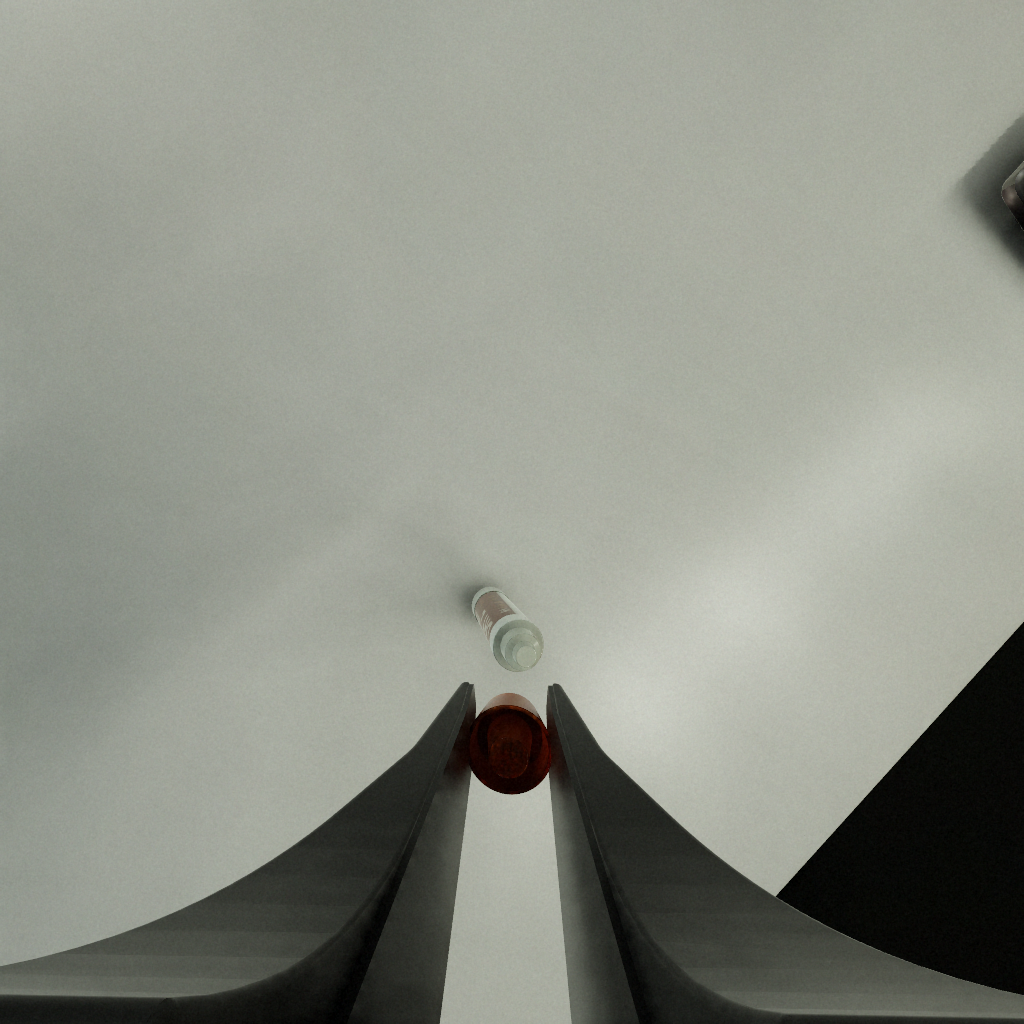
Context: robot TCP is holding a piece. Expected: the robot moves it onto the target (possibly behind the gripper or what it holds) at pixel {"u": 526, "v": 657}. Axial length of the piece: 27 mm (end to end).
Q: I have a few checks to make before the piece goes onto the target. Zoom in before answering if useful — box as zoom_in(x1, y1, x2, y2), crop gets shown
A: zoom_in(360, 620, 560, 820)
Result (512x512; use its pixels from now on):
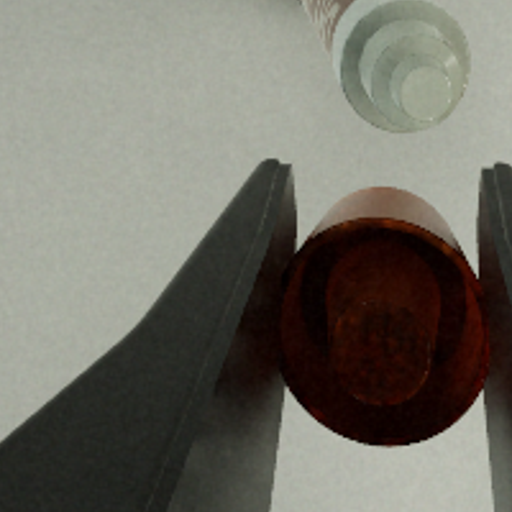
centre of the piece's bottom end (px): (386, 262)
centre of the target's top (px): (426, 95)
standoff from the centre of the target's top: 27 mm
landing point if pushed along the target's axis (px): (345, 182)
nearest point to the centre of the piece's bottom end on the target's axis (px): (480, 158)
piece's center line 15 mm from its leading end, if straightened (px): (415, 320)
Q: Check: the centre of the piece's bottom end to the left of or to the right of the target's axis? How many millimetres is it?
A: 10 mm left
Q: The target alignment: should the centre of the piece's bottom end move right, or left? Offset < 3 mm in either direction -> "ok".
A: right
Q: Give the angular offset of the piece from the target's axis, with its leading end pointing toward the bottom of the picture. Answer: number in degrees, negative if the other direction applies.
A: 3.0
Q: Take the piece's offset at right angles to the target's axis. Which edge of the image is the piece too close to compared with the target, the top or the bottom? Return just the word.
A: bottom
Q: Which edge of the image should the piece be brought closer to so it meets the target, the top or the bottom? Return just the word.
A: top
